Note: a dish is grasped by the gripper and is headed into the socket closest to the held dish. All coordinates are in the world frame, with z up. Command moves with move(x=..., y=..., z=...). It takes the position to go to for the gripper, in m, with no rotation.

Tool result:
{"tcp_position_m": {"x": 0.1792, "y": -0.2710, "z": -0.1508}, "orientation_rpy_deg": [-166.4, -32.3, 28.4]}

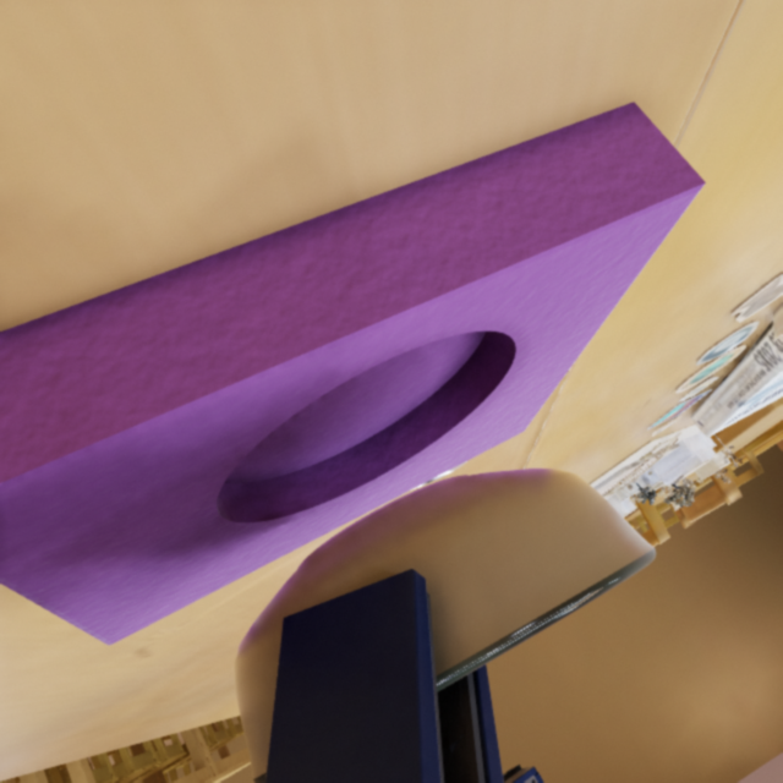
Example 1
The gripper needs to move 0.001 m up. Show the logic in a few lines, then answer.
Now at {"x": 0.1792, "y": -0.2710, "z": -0.1508}
Move by {"x": 0.0000, "y": 0.0000, "z": 0.0010}
x: 0.1792 + 0.0000 = 0.1792
y: -0.2710 + 0.0000 = -0.2710
z: -0.1508 + 0.0010 = -0.1498
Answer: move(x=0.1792, y=-0.2710, z=-0.1498)
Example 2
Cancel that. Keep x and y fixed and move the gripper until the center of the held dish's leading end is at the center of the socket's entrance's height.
move(x=0.1792, y=-0.2710, z=-0.1757)
